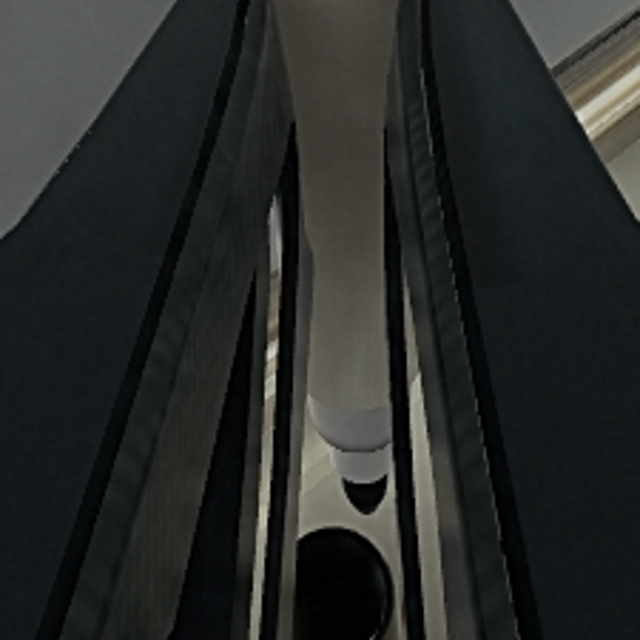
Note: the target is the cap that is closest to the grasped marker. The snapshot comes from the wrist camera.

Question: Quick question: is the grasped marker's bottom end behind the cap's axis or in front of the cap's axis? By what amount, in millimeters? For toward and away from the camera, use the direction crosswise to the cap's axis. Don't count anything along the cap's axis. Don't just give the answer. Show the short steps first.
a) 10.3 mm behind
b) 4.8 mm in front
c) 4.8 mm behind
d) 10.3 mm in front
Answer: Lower end at (366, 506), cap at (330, 595)
Gap along the axis ≈ 3.3 mm
Pushed straight in, it lands at (368, 523)
Its miss has a component of 64.5 px away from the viewer
Scale that way ≈ 13.49 px/mm
Offset = 64.5 / 13.49 = 4.8 mm
Answer: c

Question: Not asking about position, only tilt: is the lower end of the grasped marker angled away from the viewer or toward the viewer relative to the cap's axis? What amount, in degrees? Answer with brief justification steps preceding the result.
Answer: If it were straight, the grasped marker would be seen about 21° from end-on
It's seen about 31° from end-on
Its back end leans 31 - 21 = 10° away from the viewer, so its lower end points toward the viewer
Answer: Toward, 10°

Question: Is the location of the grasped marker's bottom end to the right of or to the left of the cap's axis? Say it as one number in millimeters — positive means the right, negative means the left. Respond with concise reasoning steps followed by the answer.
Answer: Lower end at (366, 506), cap at (330, 595)
Gap along the axis ≈ 3.3 mm
Pushed straight in, it lands at (368, 523)
Its miss has a component of 45.0 px to the right
Scale that way ≈ 11.98 px/mm
Offset = 45.0 / 11.98 = 3.8 mm
Answer: 3.8
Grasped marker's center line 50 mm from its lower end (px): (340, 63)
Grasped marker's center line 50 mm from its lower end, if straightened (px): (339, 169)
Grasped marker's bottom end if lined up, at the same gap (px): (328, 578)
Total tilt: 10°
